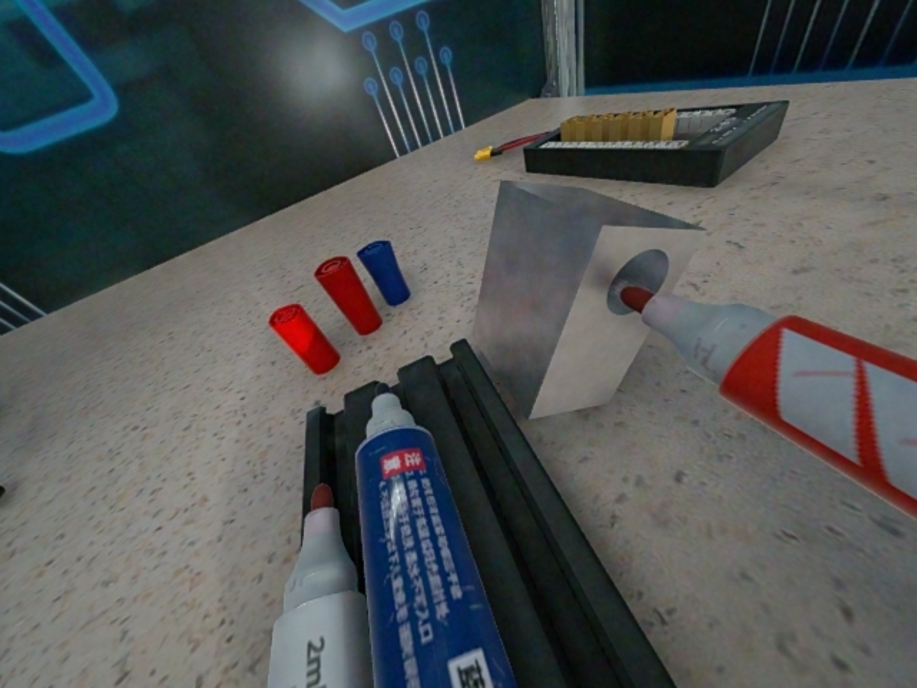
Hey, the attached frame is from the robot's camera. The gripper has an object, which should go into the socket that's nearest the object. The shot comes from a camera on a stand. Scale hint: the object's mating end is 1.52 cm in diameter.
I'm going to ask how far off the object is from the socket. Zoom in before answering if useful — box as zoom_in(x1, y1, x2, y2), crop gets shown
zoom_in(427, 60, 917, 550)
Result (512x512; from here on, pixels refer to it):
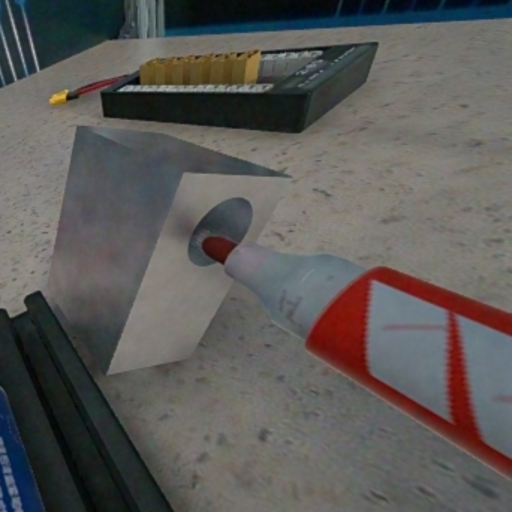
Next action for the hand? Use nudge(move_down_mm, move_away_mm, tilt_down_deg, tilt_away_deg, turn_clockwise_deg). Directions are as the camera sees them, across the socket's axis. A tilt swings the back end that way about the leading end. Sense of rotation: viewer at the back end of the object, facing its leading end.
nudge(-2.8, 5.0, 4, -2, 0)
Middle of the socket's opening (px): (220, 233)
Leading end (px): (203, 241)
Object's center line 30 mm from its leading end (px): (374, 326)
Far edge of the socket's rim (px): (238, 245)
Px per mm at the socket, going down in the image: 5.1
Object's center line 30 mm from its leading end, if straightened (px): (358, 338)
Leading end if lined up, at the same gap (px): (225, 237)
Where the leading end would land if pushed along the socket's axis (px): (198, 238)
